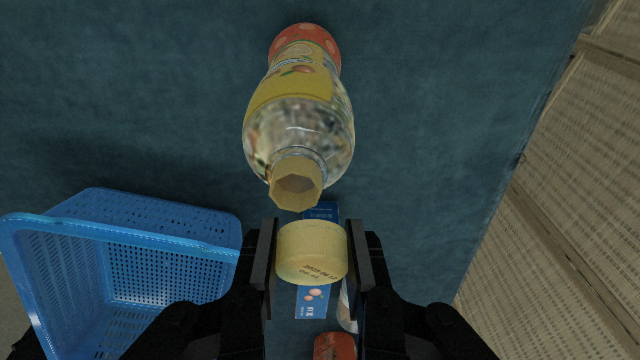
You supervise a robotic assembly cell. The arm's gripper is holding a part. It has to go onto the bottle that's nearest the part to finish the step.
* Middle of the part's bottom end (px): [311, 236]
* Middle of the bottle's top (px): [295, 192]
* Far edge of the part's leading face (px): [310, 252]
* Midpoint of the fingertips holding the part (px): [311, 242]
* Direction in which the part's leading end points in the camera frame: [-0.01, -0.79, 0.62]
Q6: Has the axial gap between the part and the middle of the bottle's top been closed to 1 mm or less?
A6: No
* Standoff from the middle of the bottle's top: 19.1 mm
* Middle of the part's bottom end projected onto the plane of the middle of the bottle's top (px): [312, 207]
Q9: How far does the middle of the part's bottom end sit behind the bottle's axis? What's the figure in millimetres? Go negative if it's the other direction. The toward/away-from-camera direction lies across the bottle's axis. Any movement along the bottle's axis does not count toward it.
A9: 9.1
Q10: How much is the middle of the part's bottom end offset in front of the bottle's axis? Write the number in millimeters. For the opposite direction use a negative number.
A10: -9.1
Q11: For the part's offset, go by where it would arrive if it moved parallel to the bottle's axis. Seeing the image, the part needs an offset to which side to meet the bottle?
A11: The left
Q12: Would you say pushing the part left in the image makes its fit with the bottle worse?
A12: No
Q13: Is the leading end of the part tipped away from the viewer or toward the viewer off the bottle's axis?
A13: Toward
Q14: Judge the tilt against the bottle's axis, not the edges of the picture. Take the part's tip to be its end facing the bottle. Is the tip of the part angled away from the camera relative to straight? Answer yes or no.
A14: no
